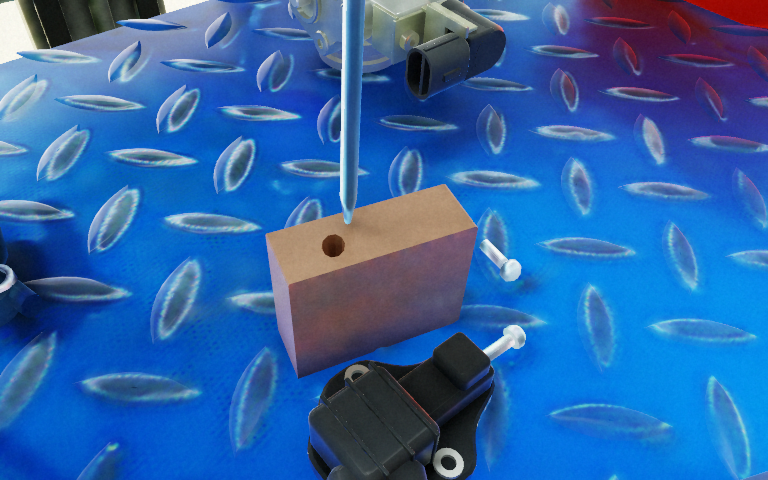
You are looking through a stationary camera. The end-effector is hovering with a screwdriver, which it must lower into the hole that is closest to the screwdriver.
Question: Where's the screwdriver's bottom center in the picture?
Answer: x=347, y=220
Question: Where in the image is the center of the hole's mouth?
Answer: x=333, y=245
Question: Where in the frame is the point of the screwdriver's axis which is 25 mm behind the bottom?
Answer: x=347, y=140
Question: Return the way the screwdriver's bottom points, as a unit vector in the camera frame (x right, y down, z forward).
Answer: [-0.04, 0.69, 0.73]
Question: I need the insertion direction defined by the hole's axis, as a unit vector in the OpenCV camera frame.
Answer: [-0.04, 0.68, 0.73]
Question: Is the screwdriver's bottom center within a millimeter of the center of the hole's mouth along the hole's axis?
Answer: Yes
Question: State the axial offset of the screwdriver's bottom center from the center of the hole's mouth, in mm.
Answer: 0.1
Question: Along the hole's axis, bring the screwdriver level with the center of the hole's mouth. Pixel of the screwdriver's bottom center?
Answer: x=347, y=221
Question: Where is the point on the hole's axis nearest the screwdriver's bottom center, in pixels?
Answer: x=333, y=245
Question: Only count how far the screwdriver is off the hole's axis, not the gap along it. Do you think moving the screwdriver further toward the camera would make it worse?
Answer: No
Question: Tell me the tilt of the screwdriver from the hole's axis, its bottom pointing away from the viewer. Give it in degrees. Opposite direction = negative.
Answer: 0
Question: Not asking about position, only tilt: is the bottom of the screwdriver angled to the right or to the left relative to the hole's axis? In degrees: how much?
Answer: 0°
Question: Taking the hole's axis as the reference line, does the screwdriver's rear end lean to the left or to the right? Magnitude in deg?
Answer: 0°
